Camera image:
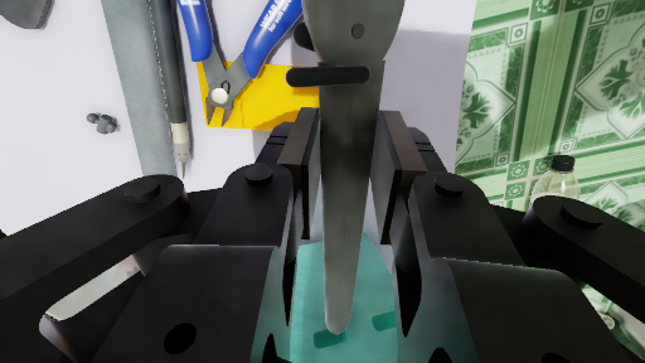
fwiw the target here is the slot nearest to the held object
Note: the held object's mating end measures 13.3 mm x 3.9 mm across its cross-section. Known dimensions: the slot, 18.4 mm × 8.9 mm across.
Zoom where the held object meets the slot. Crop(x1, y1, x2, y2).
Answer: crop(260, 223, 400, 363)
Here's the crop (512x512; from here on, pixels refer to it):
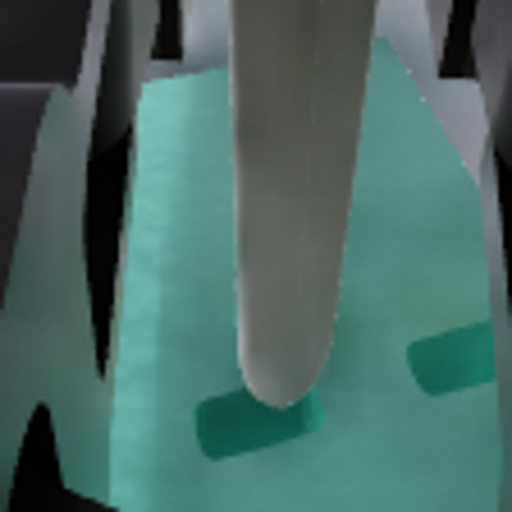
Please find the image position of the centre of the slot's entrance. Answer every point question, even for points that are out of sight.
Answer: (259, 415)
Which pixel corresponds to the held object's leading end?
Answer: (283, 397)
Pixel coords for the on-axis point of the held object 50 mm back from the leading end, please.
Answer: (296, 111)
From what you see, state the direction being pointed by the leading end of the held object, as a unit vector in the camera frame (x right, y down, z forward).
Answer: [0.00, 0.88, 0.48]
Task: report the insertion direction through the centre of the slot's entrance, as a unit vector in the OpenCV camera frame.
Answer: [0.00, 0.86, 0.52]
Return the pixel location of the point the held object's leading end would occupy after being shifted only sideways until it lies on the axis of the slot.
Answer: (260, 363)
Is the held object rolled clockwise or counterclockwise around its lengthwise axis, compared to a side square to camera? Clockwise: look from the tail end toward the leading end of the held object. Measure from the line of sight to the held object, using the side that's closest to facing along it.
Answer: counterclockwise
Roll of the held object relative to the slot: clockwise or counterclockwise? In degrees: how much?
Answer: counterclockwise, 3°
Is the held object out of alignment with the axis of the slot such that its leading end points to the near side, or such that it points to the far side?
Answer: near side
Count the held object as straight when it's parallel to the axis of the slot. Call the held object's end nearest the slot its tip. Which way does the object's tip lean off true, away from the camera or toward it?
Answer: Toward
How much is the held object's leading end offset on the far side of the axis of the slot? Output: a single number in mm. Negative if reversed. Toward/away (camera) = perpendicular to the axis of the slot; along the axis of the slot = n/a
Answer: -4.5
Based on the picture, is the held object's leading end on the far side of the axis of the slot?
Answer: no
